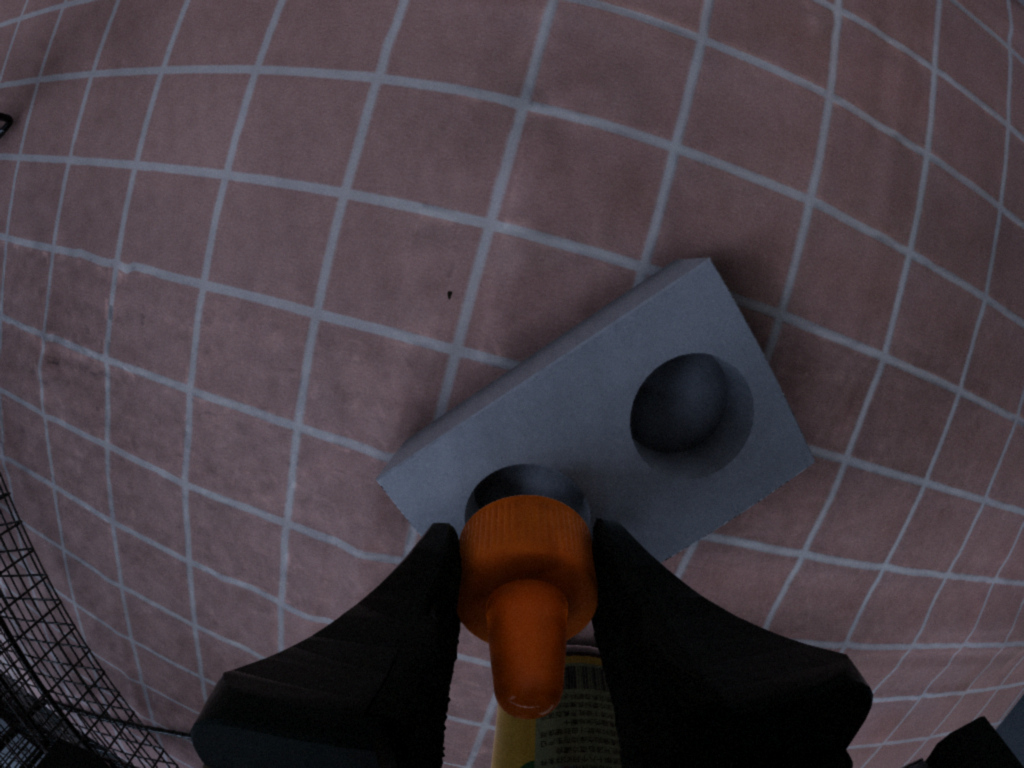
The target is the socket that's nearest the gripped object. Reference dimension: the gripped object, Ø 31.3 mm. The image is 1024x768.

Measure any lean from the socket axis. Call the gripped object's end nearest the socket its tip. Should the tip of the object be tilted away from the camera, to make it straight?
Yes

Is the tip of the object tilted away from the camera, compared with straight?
No

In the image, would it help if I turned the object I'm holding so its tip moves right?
Yes

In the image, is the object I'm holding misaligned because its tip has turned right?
No

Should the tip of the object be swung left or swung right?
It should be swung right.
